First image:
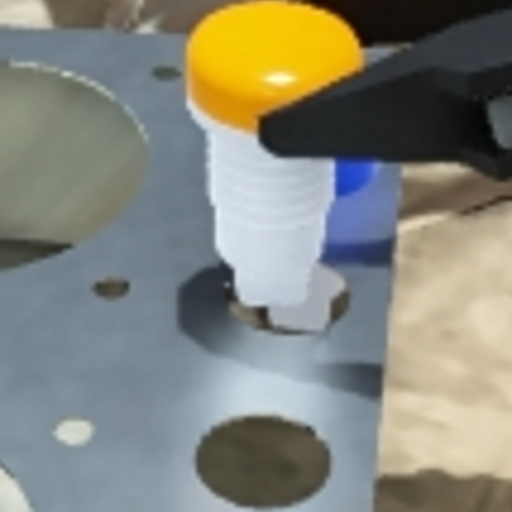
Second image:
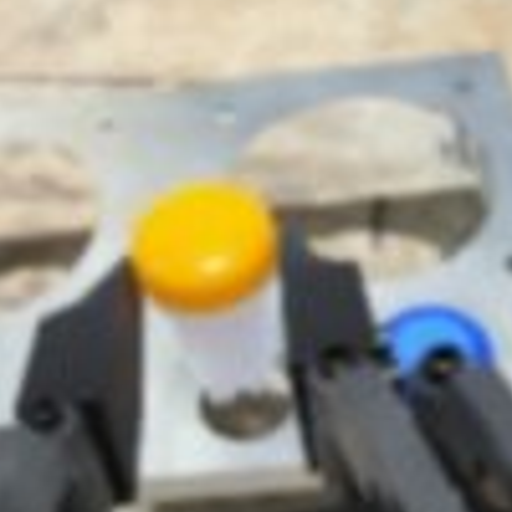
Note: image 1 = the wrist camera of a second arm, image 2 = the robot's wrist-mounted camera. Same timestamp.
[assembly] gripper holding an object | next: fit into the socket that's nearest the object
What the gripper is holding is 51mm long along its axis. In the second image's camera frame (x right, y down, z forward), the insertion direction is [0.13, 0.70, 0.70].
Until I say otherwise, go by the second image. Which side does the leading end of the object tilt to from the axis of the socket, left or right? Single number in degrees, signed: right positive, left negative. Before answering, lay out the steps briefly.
Leading end at [238, 380]
50 mm back along its center line: [198, 224]
If it were straight, that would be at [203, 222]
The difference has a component of 5.3 px left
At about 5.47 px/mm, that's 5.3 / 5.47 = 1.0 mm
Its back end leans asin(1.0 / 50) = 1° that way, so its leading end points right
=> 1

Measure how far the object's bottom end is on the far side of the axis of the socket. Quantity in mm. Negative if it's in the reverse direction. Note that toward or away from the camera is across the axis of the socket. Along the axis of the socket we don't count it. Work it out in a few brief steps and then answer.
The second image: leading end at [238, 380], socket at [246, 400]
The first image: leading end at [268, 283], socket at [288, 293]
Let g be the gap along the axis, d the offset away from the second image's camera, and s the offset to the right in the second image
s ≈ -0.7 mm
In the second image it looks 4.5 mm out along the axis: 0.57 g + 0.82 d = 4.5
In the first image it looks 1.6 mm out along the axis: 0.77 g - 0.05 d + 0.63 s = 1.6
Solving: g = 2.9 mm, d = 3.5 mm
=> 3.5
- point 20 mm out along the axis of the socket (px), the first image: [291, 200]
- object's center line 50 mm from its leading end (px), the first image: [275, 34]
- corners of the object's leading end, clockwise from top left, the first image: [231, 259], [296, 256], [306, 308], [238, 311]
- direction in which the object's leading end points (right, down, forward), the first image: [0.08, 0.65, 0.75]
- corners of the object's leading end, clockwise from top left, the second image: [203, 369], [262, 352], [275, 392], [214, 409]
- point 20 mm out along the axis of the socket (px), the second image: [234, 345]
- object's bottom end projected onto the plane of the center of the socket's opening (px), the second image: [240, 388]
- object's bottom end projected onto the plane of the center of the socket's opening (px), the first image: [267, 296]
